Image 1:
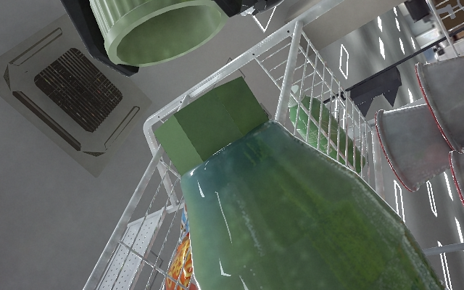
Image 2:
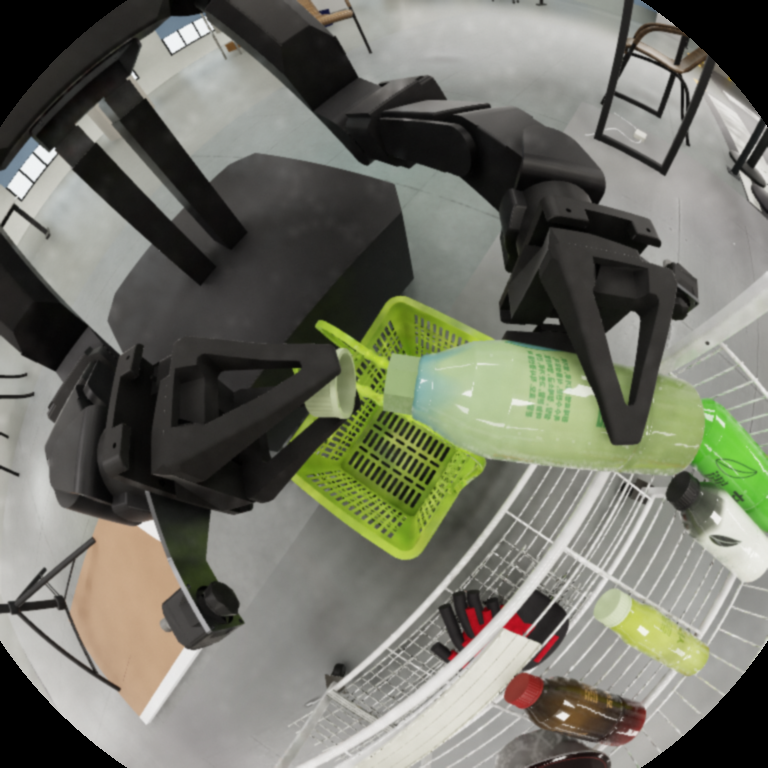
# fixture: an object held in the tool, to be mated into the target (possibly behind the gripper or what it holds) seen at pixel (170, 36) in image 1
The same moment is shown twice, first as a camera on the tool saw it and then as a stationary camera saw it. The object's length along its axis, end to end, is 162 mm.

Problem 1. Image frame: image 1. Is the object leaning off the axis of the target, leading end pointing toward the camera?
Yes
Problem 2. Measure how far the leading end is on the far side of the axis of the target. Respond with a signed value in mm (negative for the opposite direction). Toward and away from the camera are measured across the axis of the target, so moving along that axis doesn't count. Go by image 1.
-0.1
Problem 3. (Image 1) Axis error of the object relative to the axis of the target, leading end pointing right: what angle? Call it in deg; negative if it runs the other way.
-9
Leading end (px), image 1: (199, 106)
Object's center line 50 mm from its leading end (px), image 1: (307, 273)
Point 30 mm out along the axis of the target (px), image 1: (216, 144)
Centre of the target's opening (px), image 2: (346, 383)
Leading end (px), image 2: (388, 382)
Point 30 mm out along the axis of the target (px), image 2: (412, 382)
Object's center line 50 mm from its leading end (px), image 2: (499, 399)
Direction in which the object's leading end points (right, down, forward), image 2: [-0.98, -0.15, 0.12]
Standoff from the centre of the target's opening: 19.4 mm
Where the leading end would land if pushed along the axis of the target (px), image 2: (346, 383)
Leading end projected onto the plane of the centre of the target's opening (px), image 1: (169, 36)
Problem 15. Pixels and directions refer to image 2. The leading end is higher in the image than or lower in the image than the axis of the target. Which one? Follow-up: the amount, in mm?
Higher, 0.1 mm
